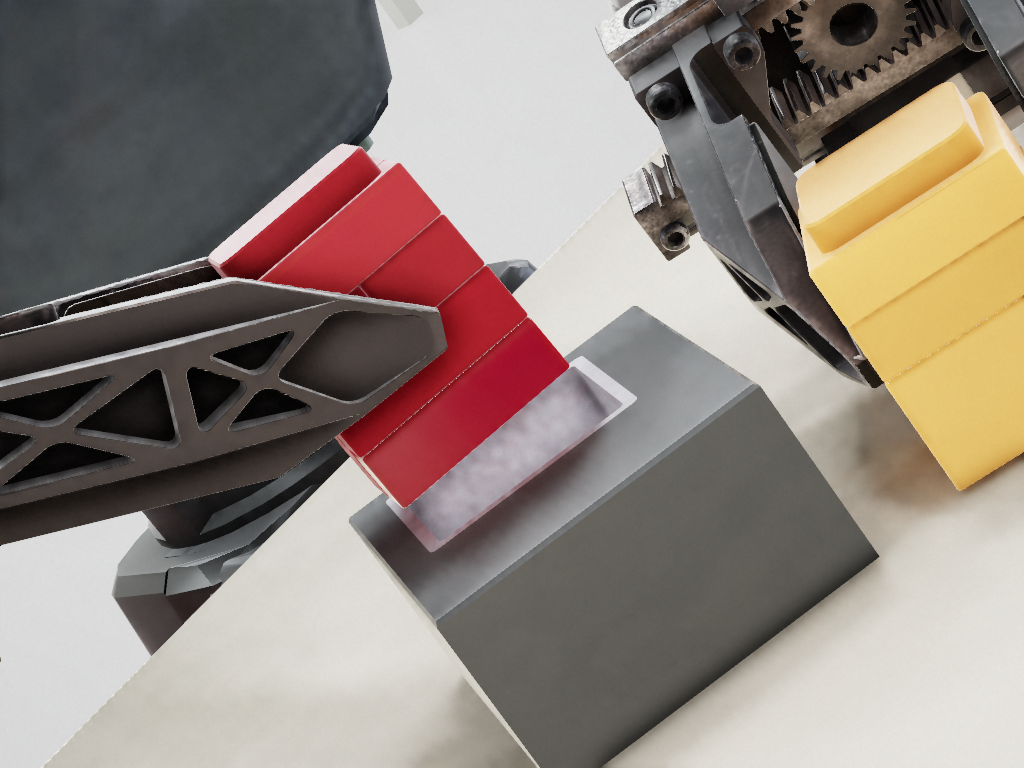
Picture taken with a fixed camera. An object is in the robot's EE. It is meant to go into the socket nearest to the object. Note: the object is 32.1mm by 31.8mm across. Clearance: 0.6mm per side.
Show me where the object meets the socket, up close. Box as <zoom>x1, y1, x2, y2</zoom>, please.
<zoom>150, 110, 720, 680</zoom>
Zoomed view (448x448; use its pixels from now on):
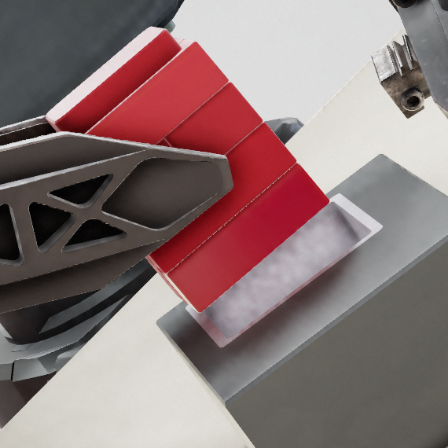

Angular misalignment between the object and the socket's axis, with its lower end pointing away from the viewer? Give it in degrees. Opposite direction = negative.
-6

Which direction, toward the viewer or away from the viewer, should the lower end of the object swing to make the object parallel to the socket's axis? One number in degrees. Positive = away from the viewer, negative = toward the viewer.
+6

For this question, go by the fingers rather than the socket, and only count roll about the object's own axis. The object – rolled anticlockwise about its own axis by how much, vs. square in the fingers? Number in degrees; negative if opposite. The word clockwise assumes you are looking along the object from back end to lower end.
+1

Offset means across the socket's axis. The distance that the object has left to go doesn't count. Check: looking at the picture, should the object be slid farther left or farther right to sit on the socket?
Farther right

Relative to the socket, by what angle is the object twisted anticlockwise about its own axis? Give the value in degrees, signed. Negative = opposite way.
+1

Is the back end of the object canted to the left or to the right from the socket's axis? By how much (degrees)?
Left, 4°
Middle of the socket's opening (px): (281,268)
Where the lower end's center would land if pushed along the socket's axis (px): (271,275)
